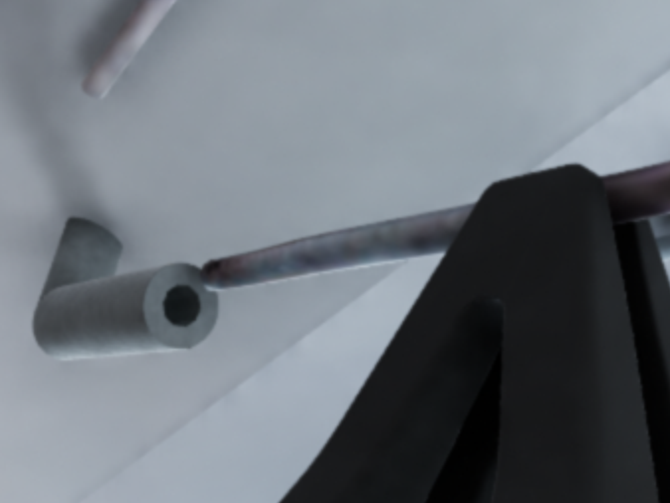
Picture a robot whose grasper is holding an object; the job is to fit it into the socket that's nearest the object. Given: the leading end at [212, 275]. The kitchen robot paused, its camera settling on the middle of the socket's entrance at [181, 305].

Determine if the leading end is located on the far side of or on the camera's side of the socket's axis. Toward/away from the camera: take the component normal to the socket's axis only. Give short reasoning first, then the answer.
Leading end at [212, 275], socket at [181, 305]
Gap along the axis ≈ 1.6 mm
Pushed straight in, it lands at [208, 276]
Its miss has a component of 29.4 px away from the camera
Scale that way ≈ 5.82 px/mm
Offset = 29.4 / 5.82 = 5.1 mm
Answer: far side

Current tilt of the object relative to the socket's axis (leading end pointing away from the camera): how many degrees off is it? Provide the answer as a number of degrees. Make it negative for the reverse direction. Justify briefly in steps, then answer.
Leading end at [212, 275]
50 mm back along its center line: [412, 234]
If it were straight, that would be at [415, 238]
The difference has a component of 2.5 px towards the camera
At about 6.38 px/mm, that's 2.5 / 6.38 = 0.4 mm
Its rear end leans asin(0.4 / 50) = 0° that way
Answer: 0

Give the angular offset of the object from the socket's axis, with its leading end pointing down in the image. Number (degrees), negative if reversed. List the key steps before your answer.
Leading end at [212, 275]
50 mm back along its center line: [412, 234]
If it were straight, that would be at [415, 238]
The difference has a component of 4.6 px up in the image
At about 8.42 px/mm, that's 4.6 / 8.42 = 0.5 mm
Its rear end leans asin(0.5 / 50) = 1° that way, so its leading end points down in the image
Answer: 1
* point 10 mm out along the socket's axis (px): [214, 300]
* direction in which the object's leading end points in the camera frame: [-0.59, 0.28, 0.76]
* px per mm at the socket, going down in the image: 6.7
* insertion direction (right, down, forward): [-0.60, 0.27, 0.75]
